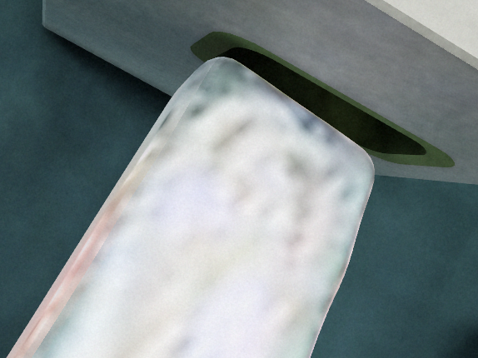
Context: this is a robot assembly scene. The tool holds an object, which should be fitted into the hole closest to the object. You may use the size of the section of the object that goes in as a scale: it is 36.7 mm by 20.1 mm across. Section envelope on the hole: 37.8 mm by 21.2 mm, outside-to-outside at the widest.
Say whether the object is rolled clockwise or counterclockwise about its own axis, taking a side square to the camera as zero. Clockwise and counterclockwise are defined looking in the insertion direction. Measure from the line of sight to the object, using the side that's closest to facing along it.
clockwise
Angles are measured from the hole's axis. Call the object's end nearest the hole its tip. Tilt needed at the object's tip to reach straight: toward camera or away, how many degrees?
Toward, 20°
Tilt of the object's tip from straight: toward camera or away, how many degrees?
Away, 20°
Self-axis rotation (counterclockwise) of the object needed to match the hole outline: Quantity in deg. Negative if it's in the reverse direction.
-1
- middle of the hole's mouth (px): (316, 105)
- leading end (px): (281, 117)
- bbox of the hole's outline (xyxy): [207, 42, 441, 155]
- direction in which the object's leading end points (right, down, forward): [0.46, -0.77, 0.44]
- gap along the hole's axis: 4.6 mm
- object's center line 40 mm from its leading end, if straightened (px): (178, 328)
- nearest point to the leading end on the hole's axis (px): (305, 128)
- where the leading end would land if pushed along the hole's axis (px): (292, 94)
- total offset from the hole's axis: 4.5 mm
